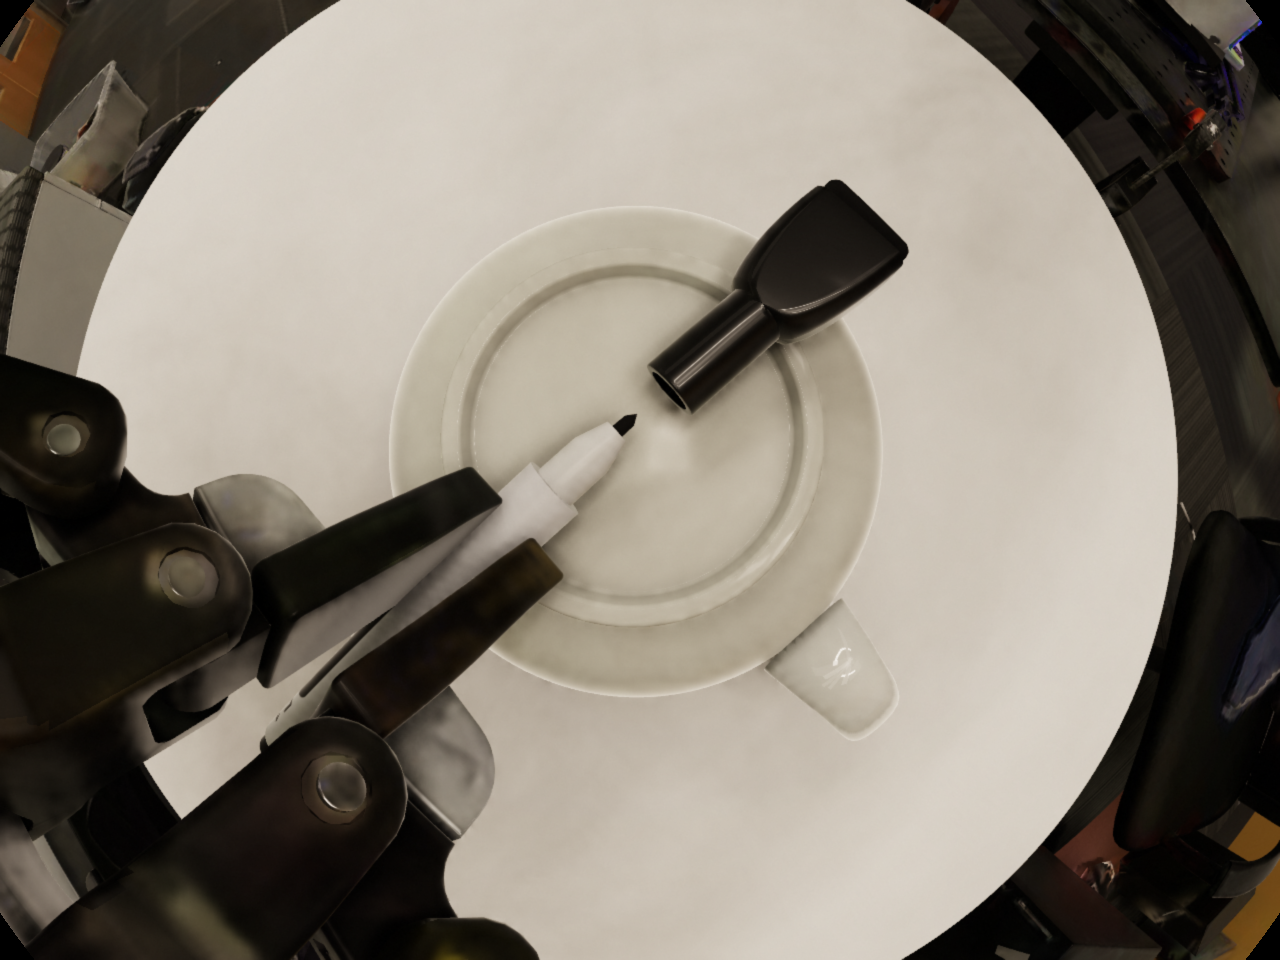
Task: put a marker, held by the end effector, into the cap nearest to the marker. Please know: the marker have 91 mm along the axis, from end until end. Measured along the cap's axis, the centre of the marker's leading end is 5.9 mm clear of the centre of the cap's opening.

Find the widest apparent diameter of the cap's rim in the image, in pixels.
50

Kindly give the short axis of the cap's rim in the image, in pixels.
8

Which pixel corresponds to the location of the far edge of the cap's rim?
(666,393)

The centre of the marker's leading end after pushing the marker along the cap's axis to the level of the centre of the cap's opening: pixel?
(667,386)

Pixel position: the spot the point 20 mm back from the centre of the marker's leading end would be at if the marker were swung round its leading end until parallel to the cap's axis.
(534,505)
